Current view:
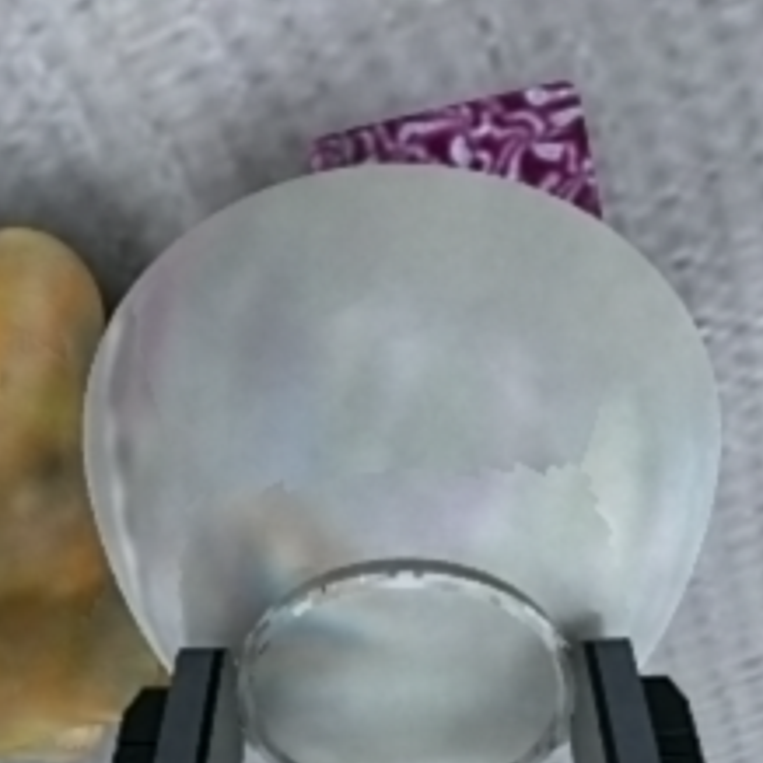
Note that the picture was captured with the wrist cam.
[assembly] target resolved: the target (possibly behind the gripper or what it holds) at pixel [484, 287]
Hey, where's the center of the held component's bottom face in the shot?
(402, 464)

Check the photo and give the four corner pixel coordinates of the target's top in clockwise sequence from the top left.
(303, 140), (577, 77), (638, 419), (404, 468)

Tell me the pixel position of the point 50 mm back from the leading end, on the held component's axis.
(404, 655)

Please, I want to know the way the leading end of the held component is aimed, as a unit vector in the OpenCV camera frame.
[0.00, -0.56, 0.83]

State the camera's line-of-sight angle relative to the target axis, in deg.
27°

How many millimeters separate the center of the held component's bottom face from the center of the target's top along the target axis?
62.6 mm

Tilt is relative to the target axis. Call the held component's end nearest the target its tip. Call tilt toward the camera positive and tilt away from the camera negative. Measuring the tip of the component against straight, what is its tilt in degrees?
-2°

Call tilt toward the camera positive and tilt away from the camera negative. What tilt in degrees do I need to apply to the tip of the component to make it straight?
+2°

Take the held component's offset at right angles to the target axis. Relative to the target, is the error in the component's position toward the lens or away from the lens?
Away from the lens

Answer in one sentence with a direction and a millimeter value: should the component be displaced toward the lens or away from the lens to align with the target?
It should be displaced 2.3 mm toward the lens.

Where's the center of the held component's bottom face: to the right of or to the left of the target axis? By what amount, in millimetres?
left, 19.2 mm

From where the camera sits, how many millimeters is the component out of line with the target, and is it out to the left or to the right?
19.2 mm, to the left

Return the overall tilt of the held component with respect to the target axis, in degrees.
2°
